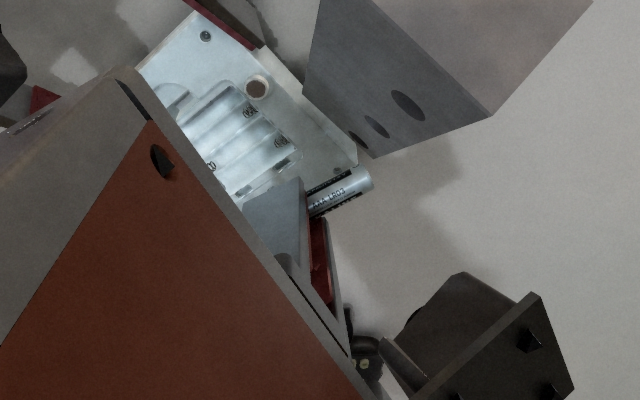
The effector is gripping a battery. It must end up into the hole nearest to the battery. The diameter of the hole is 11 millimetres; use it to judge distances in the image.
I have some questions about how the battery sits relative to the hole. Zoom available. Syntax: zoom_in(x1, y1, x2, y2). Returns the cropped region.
zoom_in(280, 80, 470, 270)
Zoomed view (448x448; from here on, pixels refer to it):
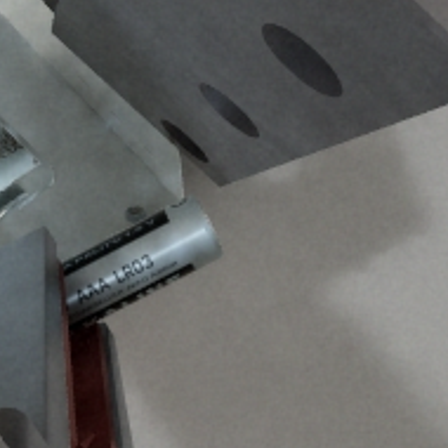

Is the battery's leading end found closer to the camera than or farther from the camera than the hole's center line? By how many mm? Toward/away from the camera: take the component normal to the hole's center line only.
farther, 7.0 mm

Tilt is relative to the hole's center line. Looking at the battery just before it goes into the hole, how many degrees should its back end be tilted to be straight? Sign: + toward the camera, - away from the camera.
+10°

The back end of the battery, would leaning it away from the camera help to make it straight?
No

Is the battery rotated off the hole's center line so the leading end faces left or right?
right

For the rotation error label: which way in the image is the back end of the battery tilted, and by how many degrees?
Left, 21°

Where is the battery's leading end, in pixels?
[210, 223]

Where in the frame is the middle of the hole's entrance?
[228, 110]

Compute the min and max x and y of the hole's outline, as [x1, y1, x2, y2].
[198, 83, 259, 137]

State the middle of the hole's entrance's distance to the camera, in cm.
16.2 cm

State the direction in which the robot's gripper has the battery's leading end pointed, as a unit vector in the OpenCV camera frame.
[0.88, -0.46, -0.13]

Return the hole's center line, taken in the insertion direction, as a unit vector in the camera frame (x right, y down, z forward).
[0.67, -0.74, 0.04]

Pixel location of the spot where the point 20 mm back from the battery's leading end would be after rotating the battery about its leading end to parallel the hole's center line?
[118, 326]

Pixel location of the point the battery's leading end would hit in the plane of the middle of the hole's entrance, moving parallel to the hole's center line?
[267, 160]
